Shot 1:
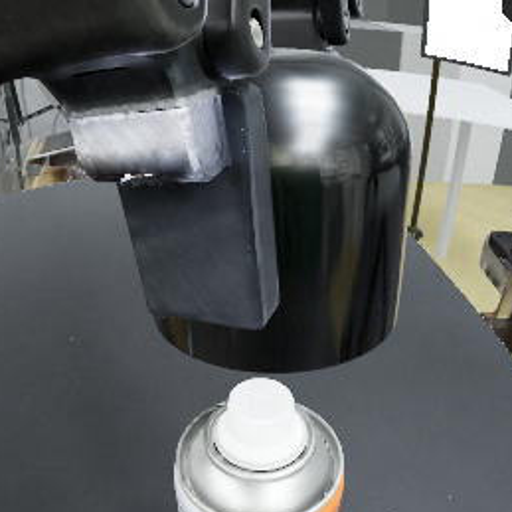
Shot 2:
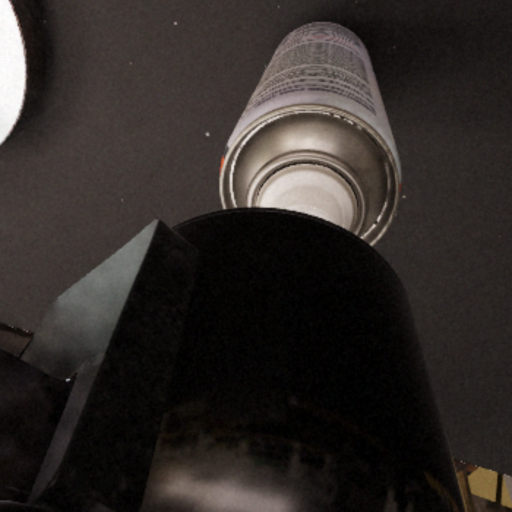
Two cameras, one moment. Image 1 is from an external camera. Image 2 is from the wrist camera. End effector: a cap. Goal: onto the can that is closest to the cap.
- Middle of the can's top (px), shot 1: [261, 398]
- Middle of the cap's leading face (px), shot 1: [274, 298]
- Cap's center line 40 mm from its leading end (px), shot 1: [269, 116]
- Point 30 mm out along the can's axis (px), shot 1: [262, 305]
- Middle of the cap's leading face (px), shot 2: [261, 338]
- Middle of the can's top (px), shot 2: [303, 238]
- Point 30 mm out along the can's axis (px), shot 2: [294, 322]
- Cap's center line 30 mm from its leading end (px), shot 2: [245, 504]
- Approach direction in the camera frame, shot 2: [0.10, -0.54, 0.84]
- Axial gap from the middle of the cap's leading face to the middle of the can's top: 35.3 mm
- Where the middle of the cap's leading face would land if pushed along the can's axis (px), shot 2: [280, 236]
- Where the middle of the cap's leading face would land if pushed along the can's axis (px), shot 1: [270, 411]

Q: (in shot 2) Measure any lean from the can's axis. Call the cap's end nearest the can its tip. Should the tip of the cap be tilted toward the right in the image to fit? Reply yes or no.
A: yes

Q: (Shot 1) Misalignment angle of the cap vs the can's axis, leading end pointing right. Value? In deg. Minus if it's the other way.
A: 2

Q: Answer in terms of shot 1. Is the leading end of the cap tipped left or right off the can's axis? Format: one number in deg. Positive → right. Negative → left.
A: 2
